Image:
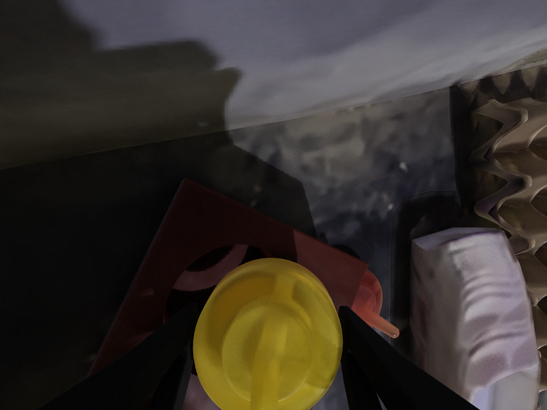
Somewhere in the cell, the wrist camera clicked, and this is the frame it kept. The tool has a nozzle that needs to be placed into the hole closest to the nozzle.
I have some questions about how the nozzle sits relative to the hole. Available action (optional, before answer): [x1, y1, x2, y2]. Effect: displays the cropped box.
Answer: [90, 70, 430, 410]
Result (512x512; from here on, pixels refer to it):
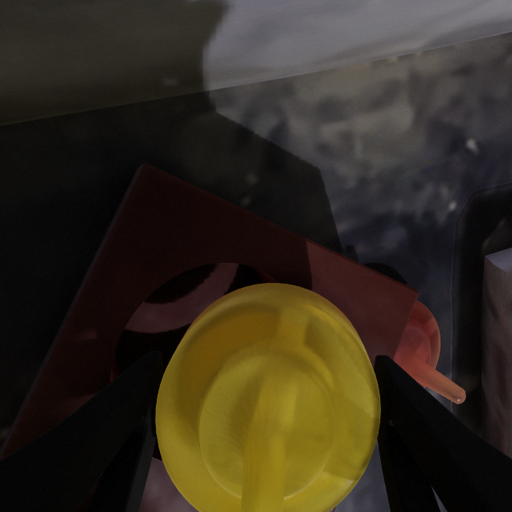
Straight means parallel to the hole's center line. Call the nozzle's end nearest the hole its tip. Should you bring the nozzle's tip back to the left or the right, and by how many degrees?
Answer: The left, 22.1°
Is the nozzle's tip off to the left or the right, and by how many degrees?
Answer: The right, 22.1°
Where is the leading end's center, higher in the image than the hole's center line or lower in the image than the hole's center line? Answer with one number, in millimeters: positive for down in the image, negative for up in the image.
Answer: 2.4
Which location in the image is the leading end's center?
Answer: (269, 384)
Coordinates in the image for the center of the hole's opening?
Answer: (215, 363)
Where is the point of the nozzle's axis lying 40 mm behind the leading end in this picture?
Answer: (263, 499)
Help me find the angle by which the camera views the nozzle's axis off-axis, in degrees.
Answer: 26.2°
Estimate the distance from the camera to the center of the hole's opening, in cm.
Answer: 12.4 cm
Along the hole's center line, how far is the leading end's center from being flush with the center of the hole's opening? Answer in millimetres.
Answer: 12.6 mm
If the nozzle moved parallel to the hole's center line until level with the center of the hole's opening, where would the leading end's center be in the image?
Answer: (254, 364)
